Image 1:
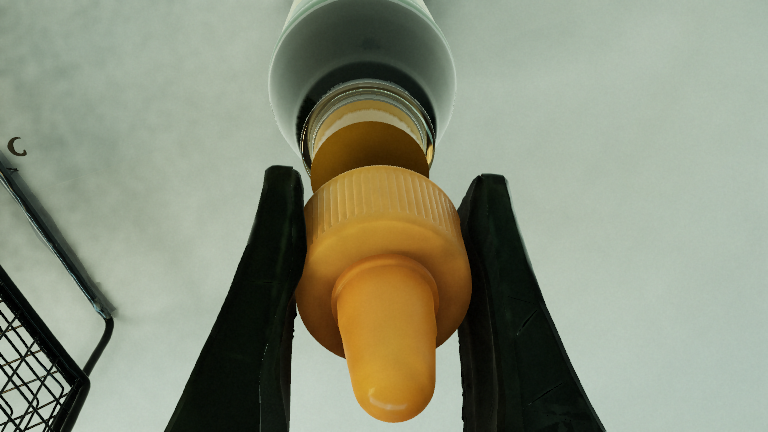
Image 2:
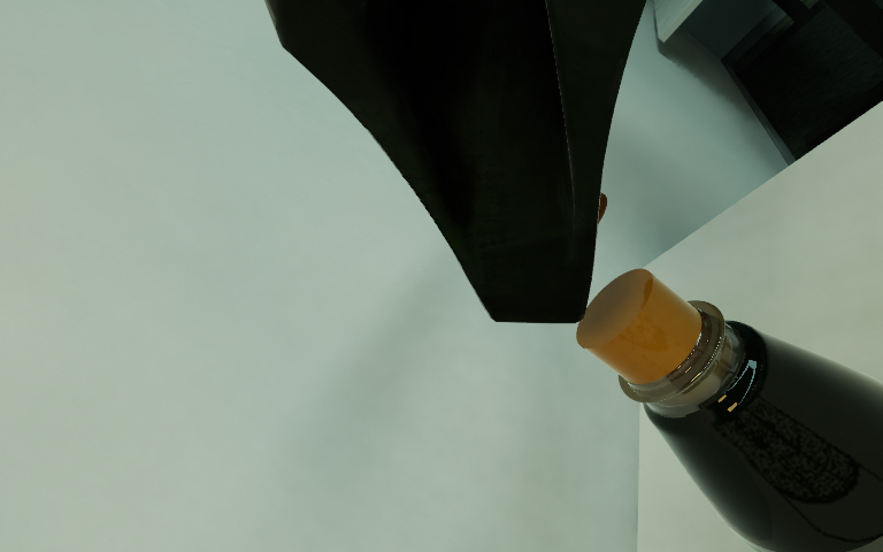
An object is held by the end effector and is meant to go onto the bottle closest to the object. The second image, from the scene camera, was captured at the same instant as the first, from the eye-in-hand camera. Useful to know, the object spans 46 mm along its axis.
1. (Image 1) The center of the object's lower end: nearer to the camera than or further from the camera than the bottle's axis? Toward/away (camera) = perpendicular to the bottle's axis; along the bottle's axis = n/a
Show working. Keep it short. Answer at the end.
Image 1: leading end at (378, 240), bottle at (369, 177)
Image 2: leading end at (558, 245), bottle at (611, 307)
Let g be the gap along the axis, d the offset away from image 1's camera, and s the offset to the right in image 1
s ≈ 0.7 mm
In image 1 it looks 12.0 mm out along the axis: 0.39 g + 0.92 d - 0.01 s = 12.0
In image 2 it looks 19.1 mm out along the axis: 0.91 g - 0.14 d + 0.4 s = 19.1
Solving: g = 21.3 mm, d = 4.0 mm
Answer: further
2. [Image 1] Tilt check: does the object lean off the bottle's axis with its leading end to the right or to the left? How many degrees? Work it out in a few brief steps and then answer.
Leading end at (378, 240)
30 mm back along its center line: (390, 335)
If it were straight, that would be at (386, 330)
The difference has a component of 3.2 px to the right
At about 6.46 px/mm, that's 3.2 / 6.46 = 0.5 mm
Its rear end leans asin(0.5 / 30) = 1° that way, so its leading end points to the left
Answer: left, 1°
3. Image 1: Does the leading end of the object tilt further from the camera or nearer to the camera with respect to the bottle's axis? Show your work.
Leading end at (378, 240)
30 mm back along its center line: (390, 335)
If it were straight, that would be at (386, 330)
The difference has a component of 5.9 px further from the camera
At about 5.39 px/mm, that's 5.9 / 5.39 = 1.1 mm
Its rear end leans asin(1.1 / 30) = 2° that way, so its leading end points nearer to the camera
Answer: nearer
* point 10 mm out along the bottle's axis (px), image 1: (371, 197)
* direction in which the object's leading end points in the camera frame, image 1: [-0.07, -0.46, 0.88]
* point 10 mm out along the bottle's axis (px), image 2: (581, 284)
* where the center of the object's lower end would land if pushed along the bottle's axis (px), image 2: (623, 296)
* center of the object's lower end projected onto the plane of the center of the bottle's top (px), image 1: (374, 194)
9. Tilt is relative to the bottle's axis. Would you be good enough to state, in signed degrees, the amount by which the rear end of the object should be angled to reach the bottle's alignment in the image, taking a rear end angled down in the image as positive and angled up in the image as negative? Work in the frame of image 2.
+2°
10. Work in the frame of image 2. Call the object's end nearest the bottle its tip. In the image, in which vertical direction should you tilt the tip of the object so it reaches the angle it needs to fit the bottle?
Up
